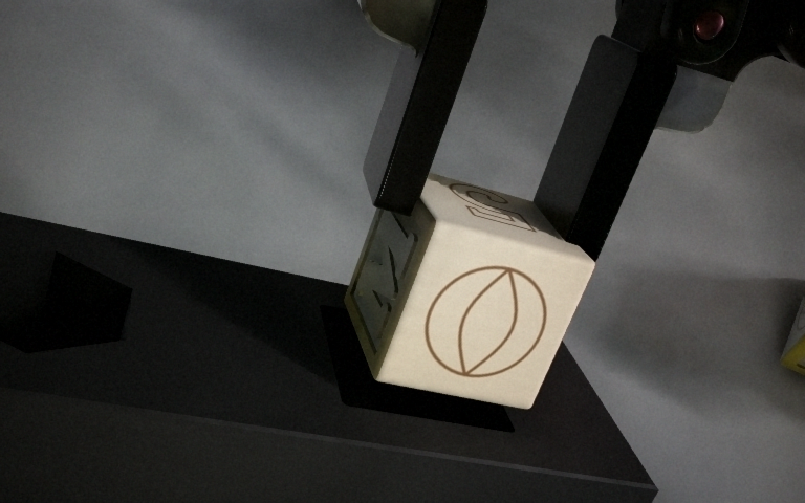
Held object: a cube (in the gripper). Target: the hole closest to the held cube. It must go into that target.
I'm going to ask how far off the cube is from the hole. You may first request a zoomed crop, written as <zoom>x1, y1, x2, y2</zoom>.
<zoom>280, 120, 650, 490</zoom>
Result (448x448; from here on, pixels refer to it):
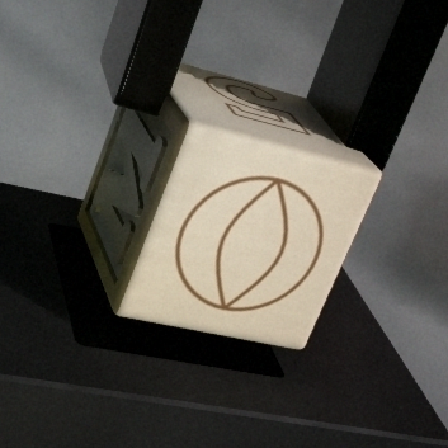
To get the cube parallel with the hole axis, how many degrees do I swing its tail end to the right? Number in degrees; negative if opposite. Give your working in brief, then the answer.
Leading end at [184, 283]
30 mm back along its center line: [255, 108]
If it were straight, that would be at [257, 113]
The difference has a component of 3.8 px to the left
At about 6.94 px/mm, that's 3.8 / 6.94 = 0.5 mm
Its tail end leans asin(0.5 / 30) = 1° that way, so its leading end points to the right
So: 1
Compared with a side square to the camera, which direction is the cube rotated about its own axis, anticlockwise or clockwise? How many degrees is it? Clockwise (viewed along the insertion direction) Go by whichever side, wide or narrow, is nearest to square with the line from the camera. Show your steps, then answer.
Across its leading end, its midline runs from [91, 264] to [271, 301]
Square to the camera, that would run from [92, 245] to [277, 321]
So it's rolled about 26° anticlockwise
So: 26° anticlockwise
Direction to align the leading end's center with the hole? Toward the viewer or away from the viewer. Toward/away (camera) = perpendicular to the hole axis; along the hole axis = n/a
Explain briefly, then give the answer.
Leading end at [184, 283], hole at [161, 296]
Gap along the axis ≈ 3.2 mm
Pushed straight in, it lands at [177, 299]
Its miss has a component of 3.5 px away from the viewer
Scale that way ≈ 3.18 px/mm
Offset = 3.5 / 3.18 = 1.1 mm
So: toward
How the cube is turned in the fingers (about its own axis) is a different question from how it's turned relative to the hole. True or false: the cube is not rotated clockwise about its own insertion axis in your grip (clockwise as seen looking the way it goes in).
True
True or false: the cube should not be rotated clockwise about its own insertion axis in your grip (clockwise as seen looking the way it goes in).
False
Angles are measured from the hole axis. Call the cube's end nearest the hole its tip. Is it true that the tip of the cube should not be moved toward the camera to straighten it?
Yes
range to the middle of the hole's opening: 16.6 cm
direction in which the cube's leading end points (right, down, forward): [-0.34, 0.89, 0.32]
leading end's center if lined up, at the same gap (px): [168, 279]
